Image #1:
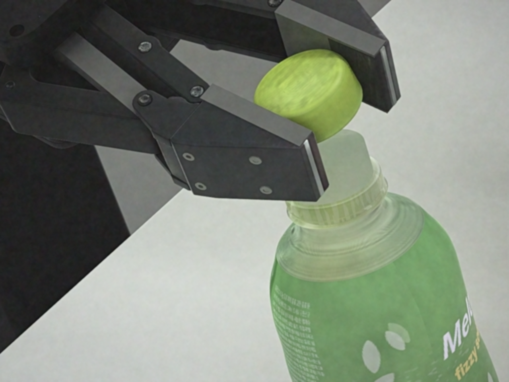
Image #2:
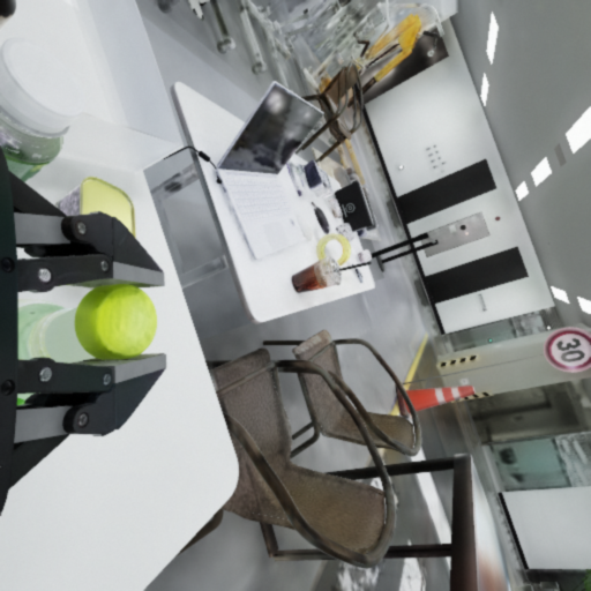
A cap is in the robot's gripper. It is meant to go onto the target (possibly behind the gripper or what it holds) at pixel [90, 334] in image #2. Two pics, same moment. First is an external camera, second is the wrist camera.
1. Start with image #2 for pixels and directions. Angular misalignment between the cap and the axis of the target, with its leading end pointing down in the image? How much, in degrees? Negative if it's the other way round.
-13
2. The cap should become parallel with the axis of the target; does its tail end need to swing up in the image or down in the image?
up
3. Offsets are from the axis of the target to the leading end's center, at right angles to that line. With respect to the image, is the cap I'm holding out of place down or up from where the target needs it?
up
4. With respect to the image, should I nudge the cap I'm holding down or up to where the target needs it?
down
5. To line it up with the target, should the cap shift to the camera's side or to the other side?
the camera's side
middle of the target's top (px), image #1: (322, 152)
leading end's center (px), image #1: (314, 110)
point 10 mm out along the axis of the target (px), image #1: (313, 123)
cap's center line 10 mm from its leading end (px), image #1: (300, 86)
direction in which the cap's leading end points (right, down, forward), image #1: [0.42, 0.67, 0.61]
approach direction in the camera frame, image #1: [0.29, 0.82, 0.49]
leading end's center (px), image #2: (110, 322)
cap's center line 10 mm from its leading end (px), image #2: (127, 321)
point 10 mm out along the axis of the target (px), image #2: (105, 328)
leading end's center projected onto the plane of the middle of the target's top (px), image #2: (90, 331)
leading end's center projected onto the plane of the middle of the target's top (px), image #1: (326, 149)
